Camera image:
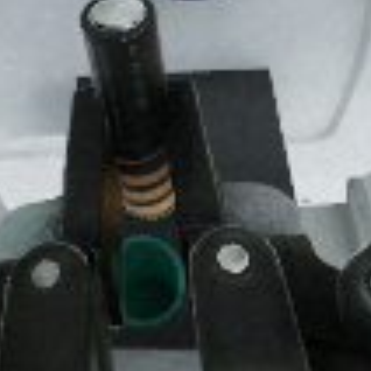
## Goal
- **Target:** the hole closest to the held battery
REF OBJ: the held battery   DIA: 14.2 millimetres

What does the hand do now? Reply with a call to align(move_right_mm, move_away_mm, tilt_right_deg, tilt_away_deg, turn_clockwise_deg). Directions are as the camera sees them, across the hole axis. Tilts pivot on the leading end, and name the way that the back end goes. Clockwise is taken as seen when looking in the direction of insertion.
align(-5.9, -4.1, 0, -8, 0)
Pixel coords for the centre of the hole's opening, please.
(142, 279)
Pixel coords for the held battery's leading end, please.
(151, 194)
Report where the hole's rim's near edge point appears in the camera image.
(149, 319)
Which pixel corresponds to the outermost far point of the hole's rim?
(135, 241)
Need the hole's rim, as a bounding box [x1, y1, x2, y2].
[105, 241, 179, 320]
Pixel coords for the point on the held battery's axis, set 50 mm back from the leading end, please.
(117, 14)
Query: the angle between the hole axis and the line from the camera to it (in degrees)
23°
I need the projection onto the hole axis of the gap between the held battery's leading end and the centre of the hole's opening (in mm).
29 mm
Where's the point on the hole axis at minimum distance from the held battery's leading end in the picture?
(128, 218)
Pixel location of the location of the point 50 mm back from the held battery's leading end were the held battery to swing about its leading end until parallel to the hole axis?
(125, 42)
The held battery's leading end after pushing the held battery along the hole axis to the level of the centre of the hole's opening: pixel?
(162, 256)
